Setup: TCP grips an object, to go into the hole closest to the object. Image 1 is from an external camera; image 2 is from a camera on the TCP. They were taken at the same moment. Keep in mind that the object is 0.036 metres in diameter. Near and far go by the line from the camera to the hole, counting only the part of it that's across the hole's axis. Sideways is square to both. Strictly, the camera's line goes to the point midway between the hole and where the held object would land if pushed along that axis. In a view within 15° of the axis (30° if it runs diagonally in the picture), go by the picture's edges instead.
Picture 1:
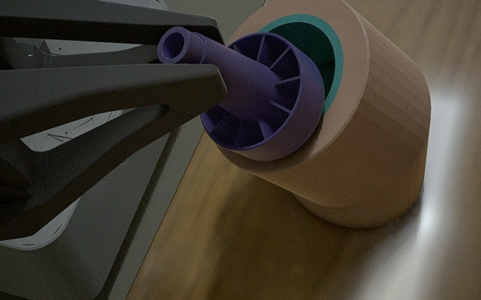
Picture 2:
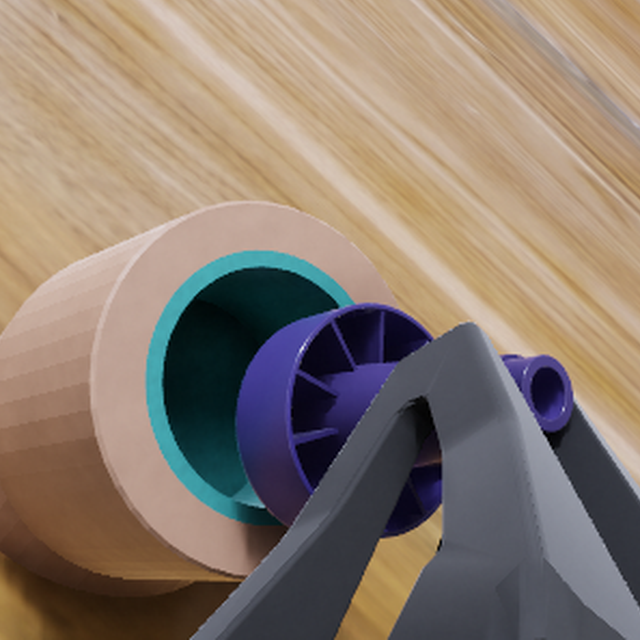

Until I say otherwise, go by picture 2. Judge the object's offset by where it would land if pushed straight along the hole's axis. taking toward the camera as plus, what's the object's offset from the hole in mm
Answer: -6.2 mm
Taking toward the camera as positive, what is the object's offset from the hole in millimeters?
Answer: -6.2 mm
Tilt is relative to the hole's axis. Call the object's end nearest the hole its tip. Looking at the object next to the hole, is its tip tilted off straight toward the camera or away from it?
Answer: Its tip is tilted off toward the camera.
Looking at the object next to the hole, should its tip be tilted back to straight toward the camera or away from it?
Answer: Its tip should be tilted back away from the camera.
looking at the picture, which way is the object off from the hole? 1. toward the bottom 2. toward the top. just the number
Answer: 1
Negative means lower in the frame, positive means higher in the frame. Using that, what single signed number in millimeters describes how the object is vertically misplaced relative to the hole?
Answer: -8.0 mm
